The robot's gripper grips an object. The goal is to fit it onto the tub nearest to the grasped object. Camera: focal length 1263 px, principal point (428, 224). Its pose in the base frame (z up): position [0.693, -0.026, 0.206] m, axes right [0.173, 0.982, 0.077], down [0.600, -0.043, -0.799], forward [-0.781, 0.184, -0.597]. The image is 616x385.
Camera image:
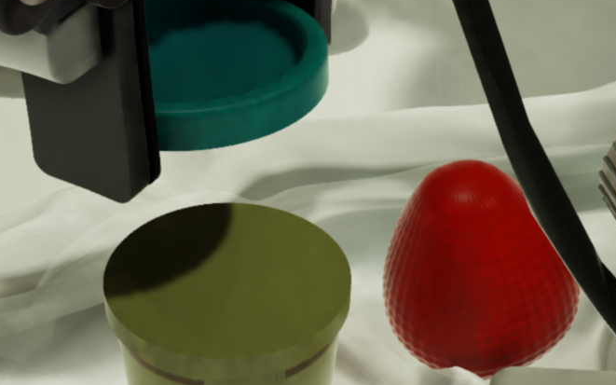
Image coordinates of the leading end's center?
(192, 80)
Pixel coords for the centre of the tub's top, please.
(229, 274)
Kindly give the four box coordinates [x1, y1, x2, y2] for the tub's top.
[105, 203, 350, 355]
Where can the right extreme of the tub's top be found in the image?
(351, 269)
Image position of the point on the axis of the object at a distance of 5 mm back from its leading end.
(189, 56)
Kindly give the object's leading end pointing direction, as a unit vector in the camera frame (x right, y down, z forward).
[-0.01, 0.82, 0.58]
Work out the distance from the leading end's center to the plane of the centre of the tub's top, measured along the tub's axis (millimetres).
30.9
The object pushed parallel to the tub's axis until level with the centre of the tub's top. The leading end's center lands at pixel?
(197, 214)
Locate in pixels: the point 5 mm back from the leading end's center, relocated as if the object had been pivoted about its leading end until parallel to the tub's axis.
(191, 56)
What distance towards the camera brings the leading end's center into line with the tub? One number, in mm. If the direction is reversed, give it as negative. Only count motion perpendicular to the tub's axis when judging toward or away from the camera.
19.2
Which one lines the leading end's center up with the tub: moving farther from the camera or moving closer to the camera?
closer
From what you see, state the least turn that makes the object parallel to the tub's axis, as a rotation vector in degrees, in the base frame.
[-3, 2, 0]
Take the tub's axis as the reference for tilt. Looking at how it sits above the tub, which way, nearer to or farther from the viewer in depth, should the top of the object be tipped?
Toward the viewer
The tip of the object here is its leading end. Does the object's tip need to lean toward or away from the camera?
It needs to lean away from the camera.
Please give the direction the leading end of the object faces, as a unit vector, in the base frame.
[0.04, 0.06, -1.00]
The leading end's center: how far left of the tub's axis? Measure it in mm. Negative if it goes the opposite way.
5.6
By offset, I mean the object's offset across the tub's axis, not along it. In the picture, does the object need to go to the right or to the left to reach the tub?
It needs to go to the right.
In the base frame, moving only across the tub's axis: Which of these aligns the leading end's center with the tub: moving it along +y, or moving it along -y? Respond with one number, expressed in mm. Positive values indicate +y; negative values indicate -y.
5.3
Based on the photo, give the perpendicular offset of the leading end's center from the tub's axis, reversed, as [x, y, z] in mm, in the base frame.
[19.3, 5.3, 0.0]
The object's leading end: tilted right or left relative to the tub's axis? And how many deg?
3 degrees right
